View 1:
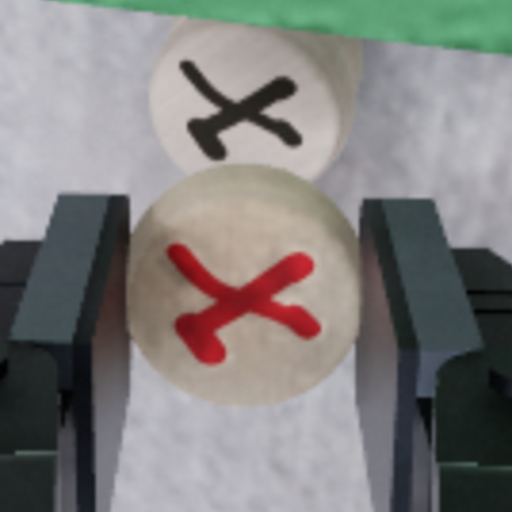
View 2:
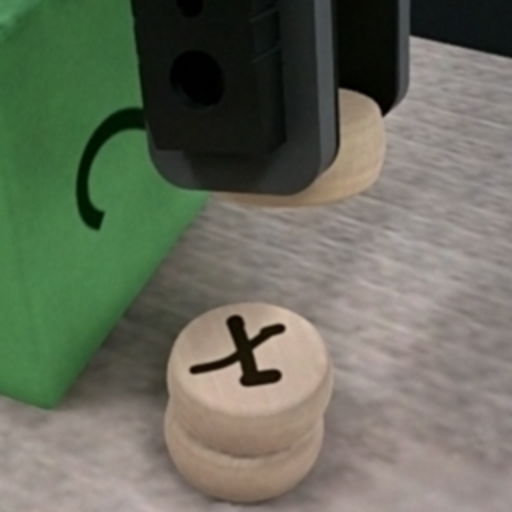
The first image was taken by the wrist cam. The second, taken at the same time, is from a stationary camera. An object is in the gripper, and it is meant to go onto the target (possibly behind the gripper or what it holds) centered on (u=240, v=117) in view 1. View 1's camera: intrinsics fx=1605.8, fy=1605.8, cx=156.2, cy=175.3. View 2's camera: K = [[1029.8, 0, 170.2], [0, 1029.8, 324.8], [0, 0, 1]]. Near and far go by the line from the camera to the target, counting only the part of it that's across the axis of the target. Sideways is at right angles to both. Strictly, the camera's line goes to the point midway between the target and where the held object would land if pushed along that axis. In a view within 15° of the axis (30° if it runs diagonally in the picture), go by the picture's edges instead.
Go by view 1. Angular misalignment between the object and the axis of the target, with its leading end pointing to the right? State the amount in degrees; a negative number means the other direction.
-10
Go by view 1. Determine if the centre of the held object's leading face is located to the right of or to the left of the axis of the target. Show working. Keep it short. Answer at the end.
Leading end at [243, 264], target at [240, 117]
Gap along the axis ≈ 26.5 mm
Pushed straight on, it lands at [303, 145]
Its miss has a component of 68.8 px to the right
Scale that way ≈ 8.54 px/mm
Offset = 68.8 / 8.54 = 8.1 mm
Answer: right
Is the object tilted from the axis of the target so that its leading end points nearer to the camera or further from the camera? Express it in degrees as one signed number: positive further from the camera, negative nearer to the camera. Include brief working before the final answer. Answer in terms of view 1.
Leading end at [243, 264]
10 mm back along its center line: [243, 307]
If it were straight, that would be at [216, 317]
The difference has a component of 19.0 px nearer to the camera
At about 8.08 px/mm, that's 19.0 / 8.08 = 2.4 mm
Its back end leans asin(2.4 / 10) = 14° that way, so its leading end points further from the camera
Answer: +14
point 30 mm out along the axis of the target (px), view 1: [162, 250]
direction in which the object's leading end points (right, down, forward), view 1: [0.06, -0.37, 0.93]
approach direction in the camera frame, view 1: [0.31, -0.48, 0.82]
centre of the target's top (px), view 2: [249, 352]
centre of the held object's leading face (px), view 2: [289, 180]
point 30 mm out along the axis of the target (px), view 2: [248, 186]
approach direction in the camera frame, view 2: [0.06, 0.72, 0.69]
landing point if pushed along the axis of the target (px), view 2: [285, 324]
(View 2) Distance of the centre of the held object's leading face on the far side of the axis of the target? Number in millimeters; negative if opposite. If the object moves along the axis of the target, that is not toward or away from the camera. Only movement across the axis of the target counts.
+6.1
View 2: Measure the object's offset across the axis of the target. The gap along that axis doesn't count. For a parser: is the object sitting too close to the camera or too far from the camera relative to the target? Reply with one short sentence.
It is too far from the camera.
